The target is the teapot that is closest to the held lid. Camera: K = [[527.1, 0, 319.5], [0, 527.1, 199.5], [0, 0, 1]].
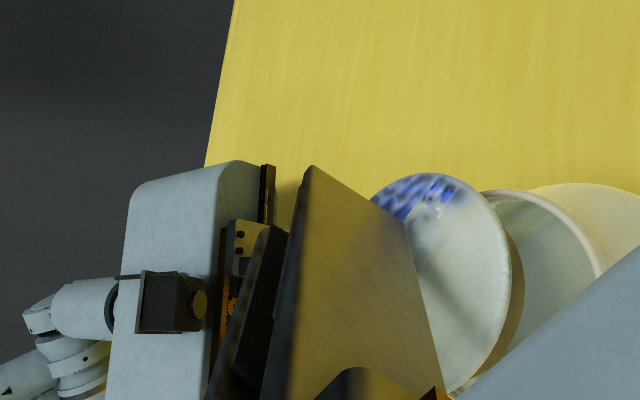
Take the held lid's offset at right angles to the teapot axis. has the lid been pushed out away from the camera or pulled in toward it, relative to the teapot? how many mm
pushed out away from the camera, 13 mm
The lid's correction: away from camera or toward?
Toward the camera.
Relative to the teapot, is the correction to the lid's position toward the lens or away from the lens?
Toward the lens
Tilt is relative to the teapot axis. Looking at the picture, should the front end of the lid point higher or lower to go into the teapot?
higher
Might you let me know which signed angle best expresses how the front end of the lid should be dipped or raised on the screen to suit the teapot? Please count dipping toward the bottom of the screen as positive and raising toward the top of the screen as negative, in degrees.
-5°
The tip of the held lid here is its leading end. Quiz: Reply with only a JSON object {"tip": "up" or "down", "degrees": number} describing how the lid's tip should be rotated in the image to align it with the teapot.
{"tip": "up", "degrees": 5}
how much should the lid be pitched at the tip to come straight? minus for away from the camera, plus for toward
-2°
